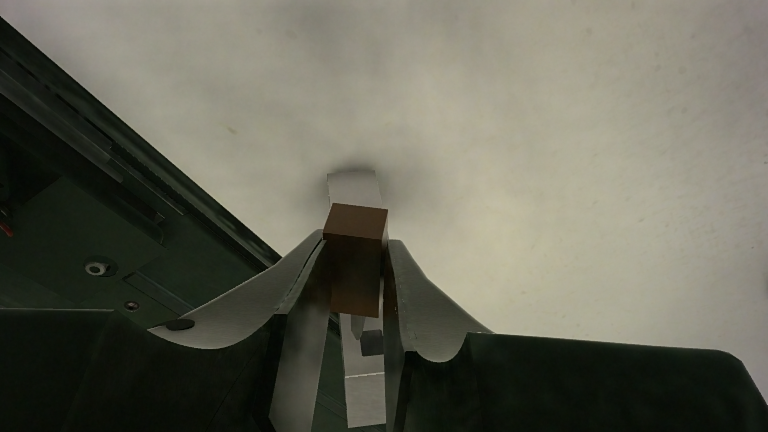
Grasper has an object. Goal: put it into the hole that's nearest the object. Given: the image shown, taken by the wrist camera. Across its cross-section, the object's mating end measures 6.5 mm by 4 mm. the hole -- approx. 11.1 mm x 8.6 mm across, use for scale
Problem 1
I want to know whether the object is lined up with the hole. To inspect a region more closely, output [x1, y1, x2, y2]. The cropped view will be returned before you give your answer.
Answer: [280, 250, 430, 400]
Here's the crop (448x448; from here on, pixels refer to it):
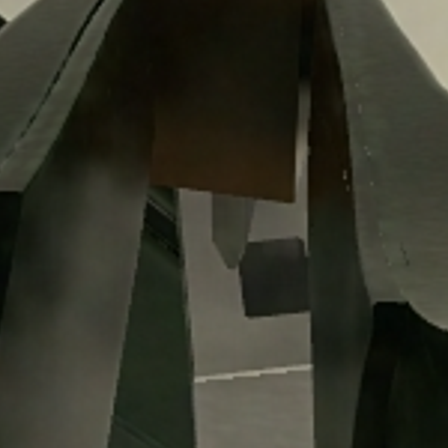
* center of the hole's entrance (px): [274, 276]
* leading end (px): [234, 257]
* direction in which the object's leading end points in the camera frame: [-0.03, 0.75, 0.66]
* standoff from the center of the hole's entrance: 11 mm
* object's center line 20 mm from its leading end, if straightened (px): [231, 147]
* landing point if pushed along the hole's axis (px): [235, 312]
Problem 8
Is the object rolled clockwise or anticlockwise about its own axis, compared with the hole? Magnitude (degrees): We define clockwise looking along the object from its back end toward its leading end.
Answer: 16.2° clockwise
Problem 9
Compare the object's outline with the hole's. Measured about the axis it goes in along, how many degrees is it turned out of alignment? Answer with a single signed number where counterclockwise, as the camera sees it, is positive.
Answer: -16.2 degrees
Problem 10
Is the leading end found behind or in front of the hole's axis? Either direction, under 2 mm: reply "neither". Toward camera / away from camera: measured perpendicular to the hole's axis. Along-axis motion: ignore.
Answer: in front
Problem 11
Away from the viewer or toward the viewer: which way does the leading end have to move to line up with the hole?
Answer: away
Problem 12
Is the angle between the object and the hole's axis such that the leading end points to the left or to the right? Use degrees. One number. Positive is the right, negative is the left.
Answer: -1.0
